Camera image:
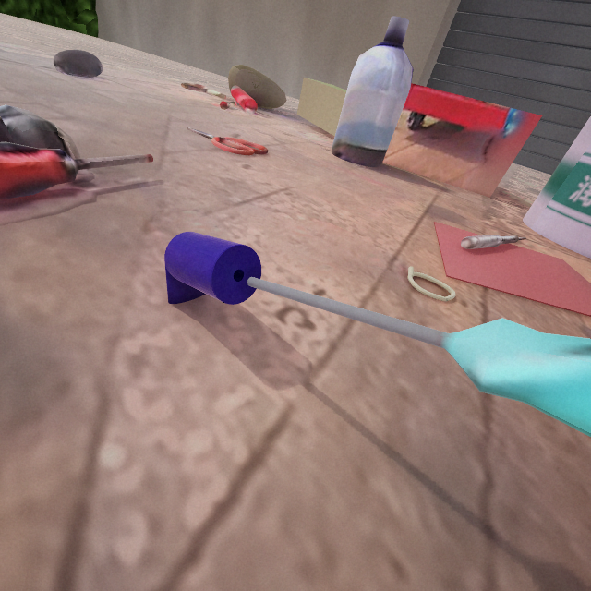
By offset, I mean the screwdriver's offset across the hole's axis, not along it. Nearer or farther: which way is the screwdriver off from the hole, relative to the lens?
Farther
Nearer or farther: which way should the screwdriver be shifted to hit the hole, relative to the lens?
Nearer
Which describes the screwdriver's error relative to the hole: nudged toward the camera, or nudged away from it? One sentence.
It's nudged away from the camera.
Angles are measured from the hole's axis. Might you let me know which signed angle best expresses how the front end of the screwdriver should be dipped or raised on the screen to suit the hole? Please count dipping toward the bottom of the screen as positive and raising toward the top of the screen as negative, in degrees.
-3°
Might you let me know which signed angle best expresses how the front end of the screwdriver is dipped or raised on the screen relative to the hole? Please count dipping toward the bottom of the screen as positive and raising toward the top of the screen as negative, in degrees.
+3°
